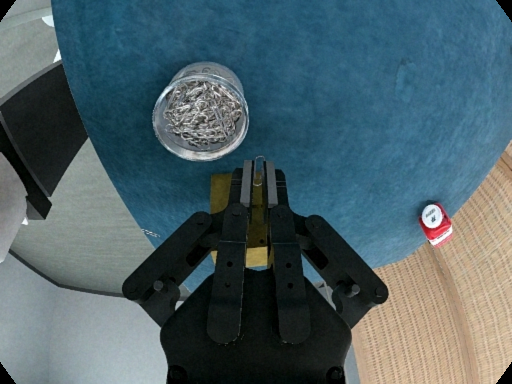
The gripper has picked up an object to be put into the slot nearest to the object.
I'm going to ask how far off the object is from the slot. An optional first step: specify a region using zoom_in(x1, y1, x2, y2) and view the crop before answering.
zoom_in(200, 130, 300, 230)
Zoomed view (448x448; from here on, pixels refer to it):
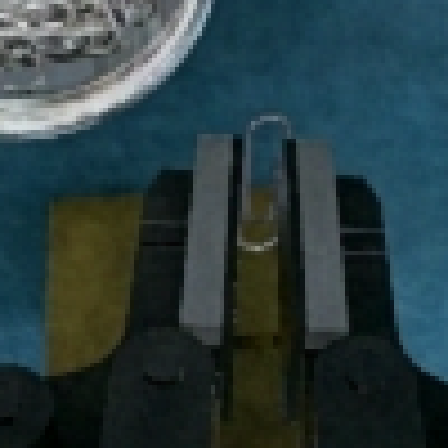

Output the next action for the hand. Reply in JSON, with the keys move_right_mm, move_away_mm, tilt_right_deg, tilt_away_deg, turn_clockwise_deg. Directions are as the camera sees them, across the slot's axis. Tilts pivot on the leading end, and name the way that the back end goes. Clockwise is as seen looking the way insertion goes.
{"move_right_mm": 0.1, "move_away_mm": -0.2, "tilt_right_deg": 0, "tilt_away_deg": 2, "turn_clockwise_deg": 1}

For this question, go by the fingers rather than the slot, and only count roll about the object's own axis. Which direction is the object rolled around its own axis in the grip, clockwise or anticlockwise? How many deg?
Unclear from this view: somewhere between 19 degrees clockwise and 14 degrees anticlockwise. I'd look again from closer, or from another side.

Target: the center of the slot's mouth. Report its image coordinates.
x=251, y=342

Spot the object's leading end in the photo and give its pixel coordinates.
x=257, y=249

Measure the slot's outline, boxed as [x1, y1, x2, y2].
[223, 332, 279, 351]

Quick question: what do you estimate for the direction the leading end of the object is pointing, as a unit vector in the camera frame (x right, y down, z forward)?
[-0.04, 0.65, 0.76]

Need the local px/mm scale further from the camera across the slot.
4.2

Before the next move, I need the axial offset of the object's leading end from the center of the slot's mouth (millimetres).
24.7 mm

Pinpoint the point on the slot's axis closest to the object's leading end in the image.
x=258, y=250

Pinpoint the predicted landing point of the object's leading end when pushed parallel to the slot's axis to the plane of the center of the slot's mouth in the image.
x=250, y=341

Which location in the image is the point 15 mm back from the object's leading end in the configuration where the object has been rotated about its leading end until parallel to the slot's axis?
x=261, y=182
